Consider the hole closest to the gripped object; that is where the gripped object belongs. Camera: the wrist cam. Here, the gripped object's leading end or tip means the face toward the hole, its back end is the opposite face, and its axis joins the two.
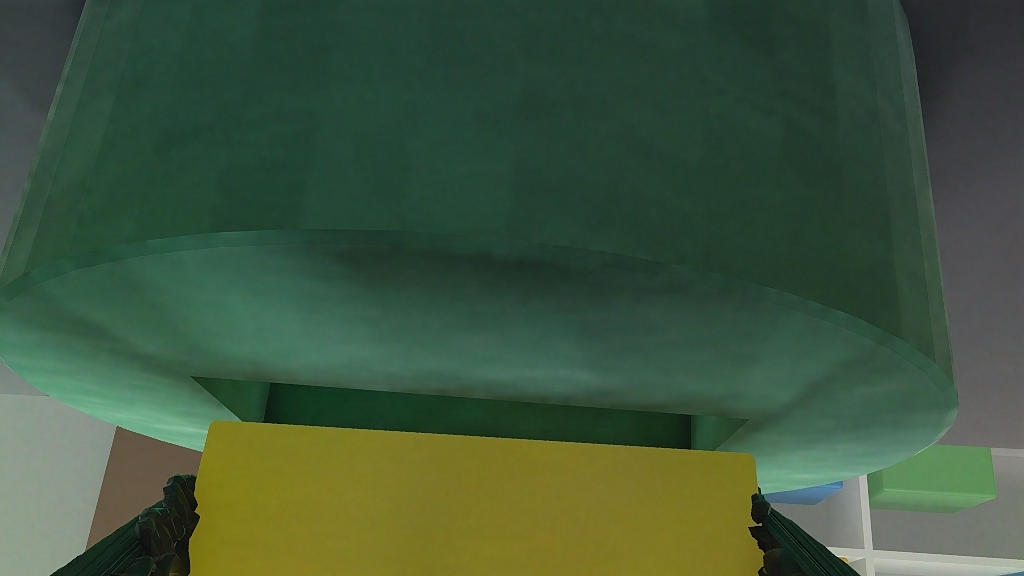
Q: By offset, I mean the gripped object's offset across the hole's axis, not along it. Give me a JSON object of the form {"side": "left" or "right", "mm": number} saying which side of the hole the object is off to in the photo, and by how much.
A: {"side": "right", "mm": 1.6}
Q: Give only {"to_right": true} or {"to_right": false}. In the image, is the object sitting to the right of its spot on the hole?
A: {"to_right": true}
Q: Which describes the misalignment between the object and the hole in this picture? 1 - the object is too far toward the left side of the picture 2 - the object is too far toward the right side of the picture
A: 2
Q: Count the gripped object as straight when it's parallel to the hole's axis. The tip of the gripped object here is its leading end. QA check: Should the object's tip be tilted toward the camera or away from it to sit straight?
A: The tip should be tilted 9° toward the camera.
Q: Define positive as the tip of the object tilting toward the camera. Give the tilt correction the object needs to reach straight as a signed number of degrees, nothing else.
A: 9
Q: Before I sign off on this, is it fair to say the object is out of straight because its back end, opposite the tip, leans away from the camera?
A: No
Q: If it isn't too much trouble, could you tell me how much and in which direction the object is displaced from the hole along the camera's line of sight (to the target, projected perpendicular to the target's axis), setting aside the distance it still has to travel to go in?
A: 0.8 mm away from the camera
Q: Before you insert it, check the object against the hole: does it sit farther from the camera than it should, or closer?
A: Farther
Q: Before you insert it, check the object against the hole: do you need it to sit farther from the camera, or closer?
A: Closer
